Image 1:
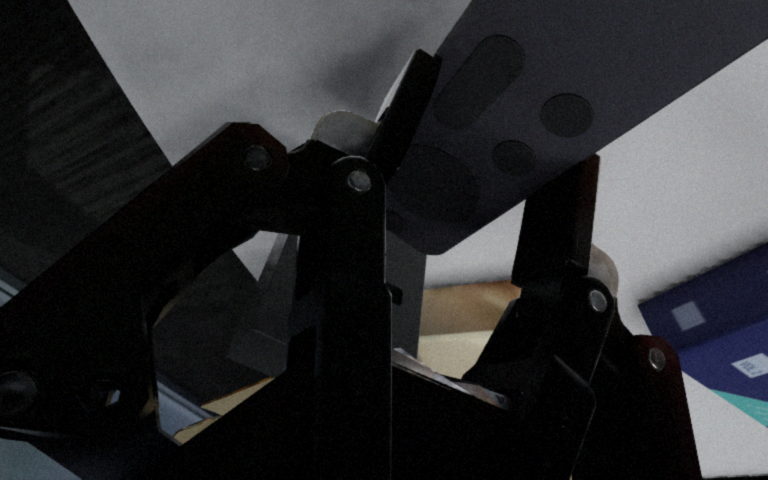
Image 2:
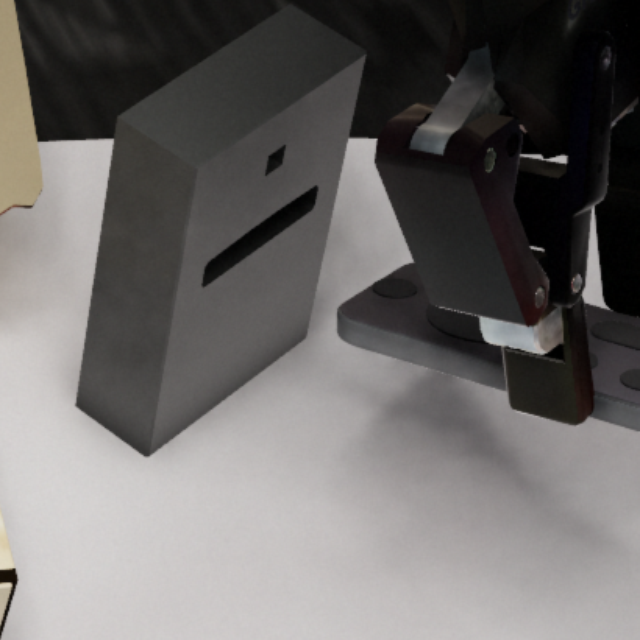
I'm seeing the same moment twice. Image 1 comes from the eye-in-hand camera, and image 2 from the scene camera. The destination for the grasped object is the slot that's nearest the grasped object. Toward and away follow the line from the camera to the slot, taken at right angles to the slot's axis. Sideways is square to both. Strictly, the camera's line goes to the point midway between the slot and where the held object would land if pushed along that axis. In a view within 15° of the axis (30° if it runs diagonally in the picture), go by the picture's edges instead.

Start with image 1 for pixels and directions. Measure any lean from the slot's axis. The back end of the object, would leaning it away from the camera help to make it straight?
Yes
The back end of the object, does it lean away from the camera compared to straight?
No
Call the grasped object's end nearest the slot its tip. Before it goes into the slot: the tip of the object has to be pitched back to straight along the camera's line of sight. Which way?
Toward the lens
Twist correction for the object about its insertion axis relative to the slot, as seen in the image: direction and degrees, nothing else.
counterclockwise 11°
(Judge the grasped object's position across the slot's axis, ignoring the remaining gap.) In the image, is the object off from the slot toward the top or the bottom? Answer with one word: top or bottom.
top
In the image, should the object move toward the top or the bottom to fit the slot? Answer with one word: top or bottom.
bottom
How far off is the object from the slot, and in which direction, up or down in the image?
7 mm up
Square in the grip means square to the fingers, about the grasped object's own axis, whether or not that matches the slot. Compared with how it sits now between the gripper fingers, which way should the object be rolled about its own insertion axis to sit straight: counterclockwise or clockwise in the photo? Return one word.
counterclockwise
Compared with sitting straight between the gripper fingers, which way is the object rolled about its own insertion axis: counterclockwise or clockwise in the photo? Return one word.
clockwise
